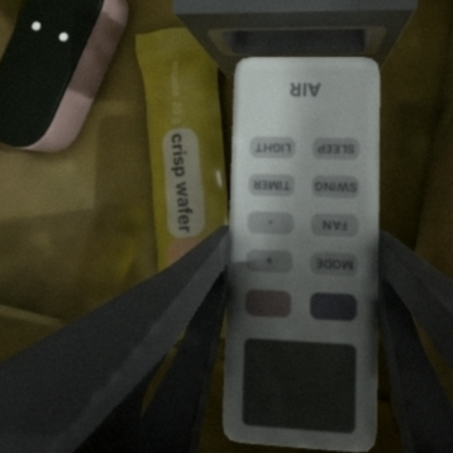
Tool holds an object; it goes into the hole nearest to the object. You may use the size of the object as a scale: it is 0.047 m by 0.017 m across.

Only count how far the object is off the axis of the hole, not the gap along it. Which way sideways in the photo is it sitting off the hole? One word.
right
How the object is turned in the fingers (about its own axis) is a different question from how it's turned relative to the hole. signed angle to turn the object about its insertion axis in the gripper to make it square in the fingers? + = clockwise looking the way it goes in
+3°
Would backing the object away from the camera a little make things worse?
No
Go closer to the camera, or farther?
Farther.
